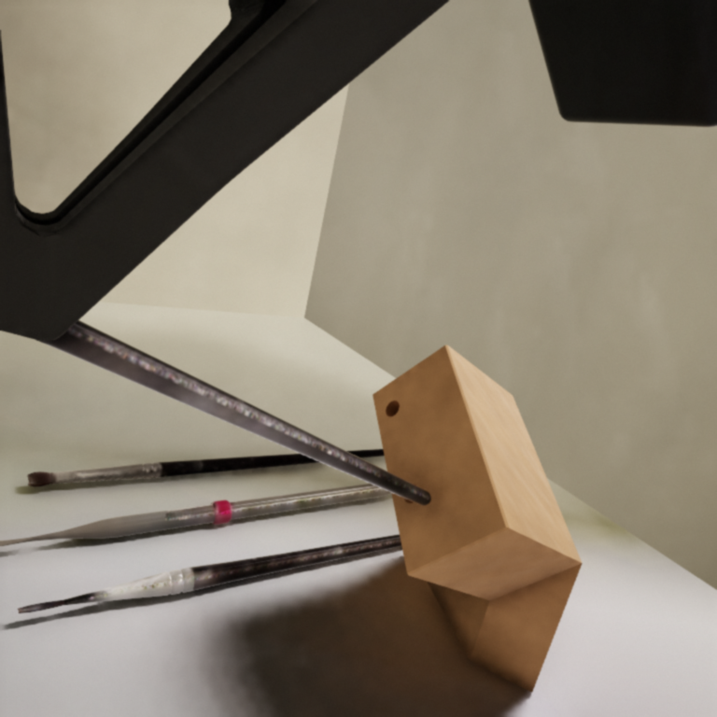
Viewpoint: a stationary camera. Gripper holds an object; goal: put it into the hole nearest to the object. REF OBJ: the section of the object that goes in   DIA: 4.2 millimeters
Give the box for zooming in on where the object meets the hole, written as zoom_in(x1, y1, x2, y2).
zoom_in(330, 420, 480, 570)
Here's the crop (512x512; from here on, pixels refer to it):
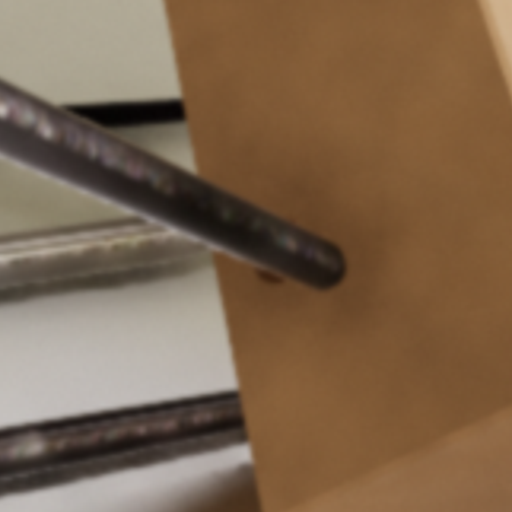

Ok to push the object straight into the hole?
Not yet. Move the object 7 mm away from the camera. Then push it straight in.
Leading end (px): (335, 271)
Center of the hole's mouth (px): (278, 250)
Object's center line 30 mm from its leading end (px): (61, 145)
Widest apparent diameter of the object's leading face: 50 px
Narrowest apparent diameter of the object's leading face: 39 px
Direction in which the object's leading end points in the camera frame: [0.66, 0.43, 0.62]
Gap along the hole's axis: 1 mm
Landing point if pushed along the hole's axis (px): (343, 275)
